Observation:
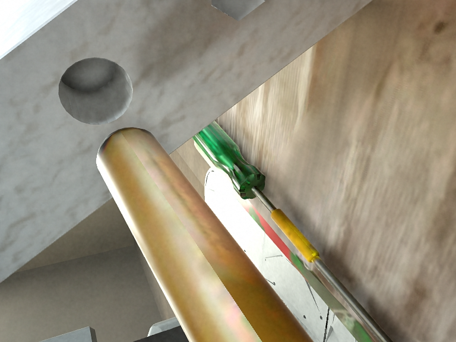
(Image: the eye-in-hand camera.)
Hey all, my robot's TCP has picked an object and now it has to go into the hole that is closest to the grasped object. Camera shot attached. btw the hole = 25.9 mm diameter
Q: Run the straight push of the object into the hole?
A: Not yet. Swing the object's back end 7° to the left and 10° nearer to the camera, pivoting on its leading end. Shift the object 9.1 mm nearer to the camera. Then slide it straight in.
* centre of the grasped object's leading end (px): (124, 148)
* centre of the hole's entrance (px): (97, 92)
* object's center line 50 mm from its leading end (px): (199, 266)
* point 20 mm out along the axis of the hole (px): (107, 118)
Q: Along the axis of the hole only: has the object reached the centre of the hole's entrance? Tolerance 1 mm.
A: no
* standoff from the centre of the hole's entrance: 26.5 mm
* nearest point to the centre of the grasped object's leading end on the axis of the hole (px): (111, 127)
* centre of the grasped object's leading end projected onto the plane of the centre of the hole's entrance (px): (109, 112)
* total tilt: 12°
